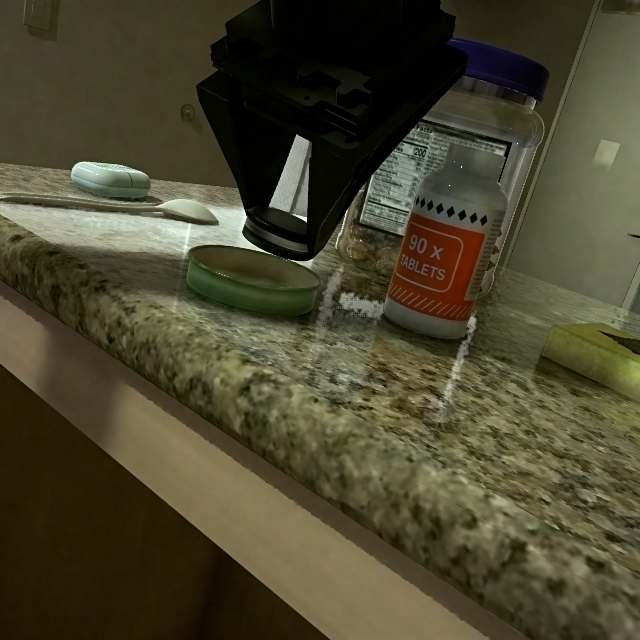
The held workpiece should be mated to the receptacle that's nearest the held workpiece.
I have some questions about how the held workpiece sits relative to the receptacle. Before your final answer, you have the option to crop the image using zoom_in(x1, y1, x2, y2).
zoom_in(130, 140, 380, 390)
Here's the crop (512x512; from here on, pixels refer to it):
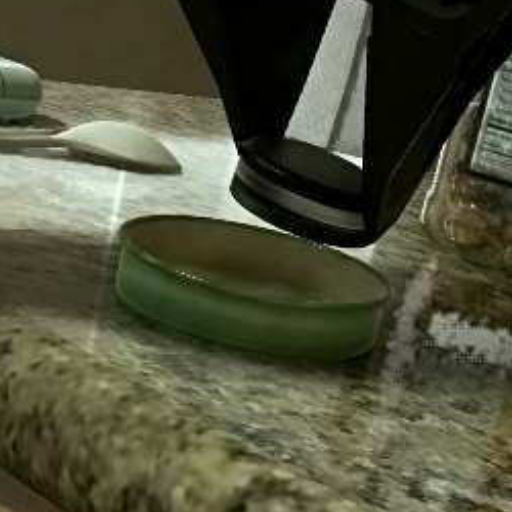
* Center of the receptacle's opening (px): (259, 256)
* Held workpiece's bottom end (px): (301, 214)
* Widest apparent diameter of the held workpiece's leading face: 153 px
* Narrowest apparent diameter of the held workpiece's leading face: 42 px
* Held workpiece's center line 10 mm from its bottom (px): (314, 180)
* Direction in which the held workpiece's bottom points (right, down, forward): [-0.37, 0.86, 0.36]
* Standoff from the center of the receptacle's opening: 12.5 mm
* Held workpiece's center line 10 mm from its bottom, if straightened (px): (309, 178)
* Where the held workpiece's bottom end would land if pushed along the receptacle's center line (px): (290, 259)
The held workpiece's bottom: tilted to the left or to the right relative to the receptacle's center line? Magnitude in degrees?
7° left
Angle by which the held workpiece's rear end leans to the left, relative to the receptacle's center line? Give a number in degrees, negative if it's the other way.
-7
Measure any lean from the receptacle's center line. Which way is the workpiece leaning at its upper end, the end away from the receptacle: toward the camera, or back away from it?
Toward the camera
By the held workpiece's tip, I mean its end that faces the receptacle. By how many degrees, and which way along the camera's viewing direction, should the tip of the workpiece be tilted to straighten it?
5° toward the camera
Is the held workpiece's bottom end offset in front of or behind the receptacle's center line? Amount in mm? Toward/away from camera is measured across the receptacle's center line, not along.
Can't tell exactly from this view: probably between 3.0 mm in front and 7.0 mm behind. A closer look or another angle would help.
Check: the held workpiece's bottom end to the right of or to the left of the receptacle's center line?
Right
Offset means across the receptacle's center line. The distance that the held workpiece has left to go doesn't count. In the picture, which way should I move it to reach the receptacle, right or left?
left
